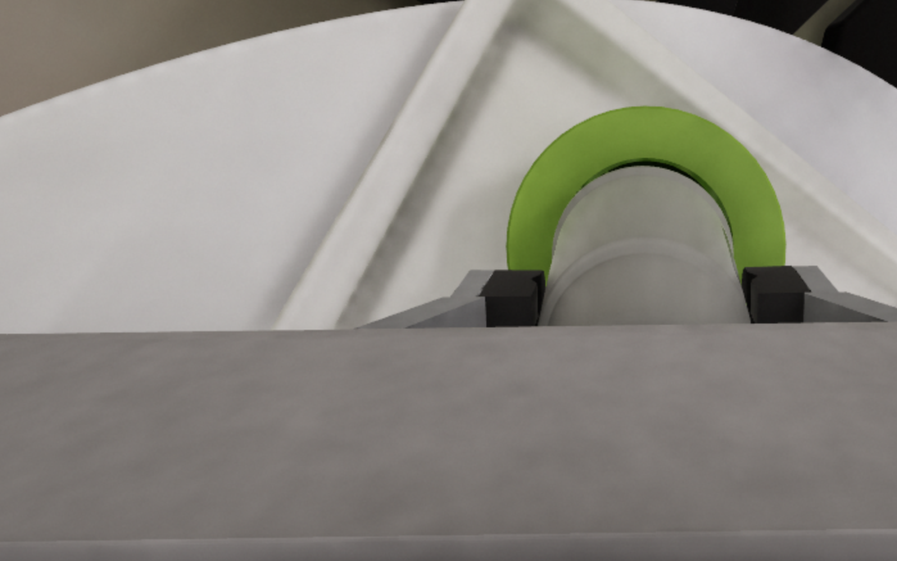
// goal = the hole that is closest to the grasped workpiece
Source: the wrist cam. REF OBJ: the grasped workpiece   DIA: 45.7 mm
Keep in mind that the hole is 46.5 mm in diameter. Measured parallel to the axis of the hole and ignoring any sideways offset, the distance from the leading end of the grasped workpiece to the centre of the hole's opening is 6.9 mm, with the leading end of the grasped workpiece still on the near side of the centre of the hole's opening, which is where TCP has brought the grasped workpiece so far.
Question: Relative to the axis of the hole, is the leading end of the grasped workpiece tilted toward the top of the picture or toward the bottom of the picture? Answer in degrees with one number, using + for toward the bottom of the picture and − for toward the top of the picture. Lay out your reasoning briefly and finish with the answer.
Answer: Leading end at (642, 253)
30 mm back along its center line: (643, 298)
If it were straight, that would be at (642, 268)
The difference has a component of 30.9 px toward the bottom of the picture
At about 4.81 px/mm, that's 30.9 / 4.81 = 6.4 mm
Its rear end leans asin(6.4 / 30) = 12° that way, so its leading end points toward the top of the picture
Final answer: -12

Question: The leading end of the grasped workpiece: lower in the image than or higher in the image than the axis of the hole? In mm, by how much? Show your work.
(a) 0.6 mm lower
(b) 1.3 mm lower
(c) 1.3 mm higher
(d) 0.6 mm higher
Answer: Leading end at (642, 253), hole at (645, 245)
Gap along the axis ≈ 6.9 mm
Pushed straight in, it lands at (642, 250)
Its miss has a component of 5.1 px toward the bottom of the picture
Scale that way ≈ 3.79 px/mm
Offset = 5.1 / 3.79 = 1.3 mm
Final answer: b
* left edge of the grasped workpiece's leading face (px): (553, 253)
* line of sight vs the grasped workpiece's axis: 18°
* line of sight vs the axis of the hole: 5°
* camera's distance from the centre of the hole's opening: 17.7 cm
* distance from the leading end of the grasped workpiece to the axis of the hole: 1.6 mm
